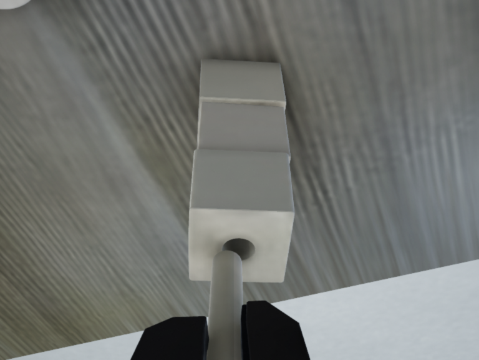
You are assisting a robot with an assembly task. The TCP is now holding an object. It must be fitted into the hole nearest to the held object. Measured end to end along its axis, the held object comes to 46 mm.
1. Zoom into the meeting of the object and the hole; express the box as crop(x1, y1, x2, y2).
crop(150, 190, 320, 360)
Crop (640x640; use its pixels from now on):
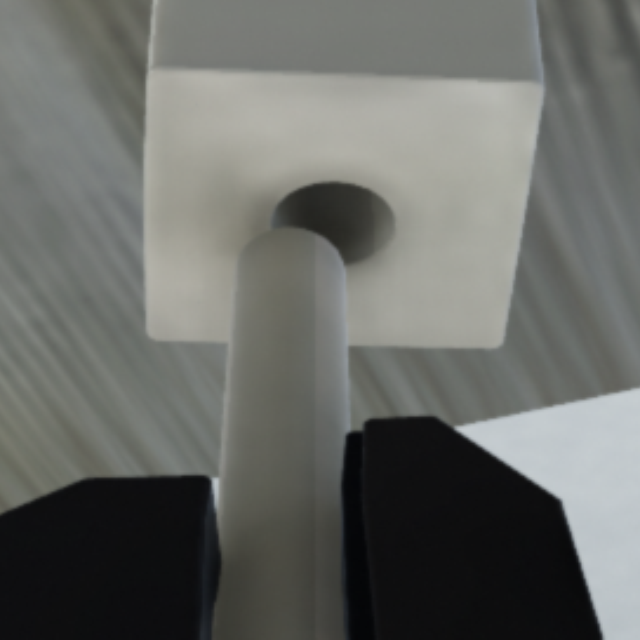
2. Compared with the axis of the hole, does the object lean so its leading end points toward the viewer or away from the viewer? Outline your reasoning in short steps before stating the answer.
If it were straight, the object would be seen about 50° from end-on
It's seen about 31° from end-on
Its back end leans 50 - 31 = 19° toward the viewer, so its leading end points away from the viewer
Answer: Away
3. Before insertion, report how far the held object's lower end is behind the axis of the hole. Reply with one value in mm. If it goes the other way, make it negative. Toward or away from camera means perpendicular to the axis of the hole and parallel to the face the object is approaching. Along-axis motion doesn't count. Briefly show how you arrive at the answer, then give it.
Leading end at (289, 273), hole at (333, 225)
Gap along the axis ≈ 2.1 mm
Pushed straight in, it lands at (289, 252)
Its miss has a component of 26.2 px away from the viewer
Scale that way ≈ 8.68 px/mm
Offset = 26.2 / 8.68 = 3.0 mm
Answer: 3.0
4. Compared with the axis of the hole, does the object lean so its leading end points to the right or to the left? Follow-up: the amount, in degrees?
0°
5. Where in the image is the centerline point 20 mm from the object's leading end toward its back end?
(286, 428)
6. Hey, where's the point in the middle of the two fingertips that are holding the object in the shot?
(283, 567)
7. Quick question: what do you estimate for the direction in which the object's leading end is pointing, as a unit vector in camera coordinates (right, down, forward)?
[-0.01, -0.39, 0.92]
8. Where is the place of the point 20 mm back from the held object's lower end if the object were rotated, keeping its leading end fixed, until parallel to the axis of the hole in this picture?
(289, 495)
